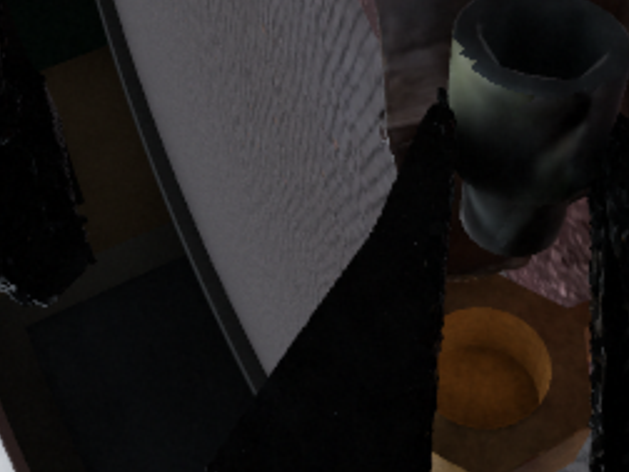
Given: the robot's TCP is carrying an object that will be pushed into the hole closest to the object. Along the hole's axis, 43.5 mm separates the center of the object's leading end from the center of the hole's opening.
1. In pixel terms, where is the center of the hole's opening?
(483, 365)

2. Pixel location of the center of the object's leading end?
(511, 217)

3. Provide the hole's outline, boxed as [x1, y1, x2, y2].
[414, 307, 551, 428]

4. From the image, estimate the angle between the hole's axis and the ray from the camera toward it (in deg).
27°

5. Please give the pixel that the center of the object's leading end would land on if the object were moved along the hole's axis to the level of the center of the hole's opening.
(492, 330)

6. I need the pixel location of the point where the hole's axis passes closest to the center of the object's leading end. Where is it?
(501, 258)

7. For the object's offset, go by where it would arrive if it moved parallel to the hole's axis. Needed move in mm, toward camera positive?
9.7 mm

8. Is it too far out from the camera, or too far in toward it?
Too far out from the camera, 9.7 mm.

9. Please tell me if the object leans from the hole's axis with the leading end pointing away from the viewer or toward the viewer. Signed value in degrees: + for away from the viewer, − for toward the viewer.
-1

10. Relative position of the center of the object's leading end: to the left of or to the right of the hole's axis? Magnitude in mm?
right, 0.6 mm
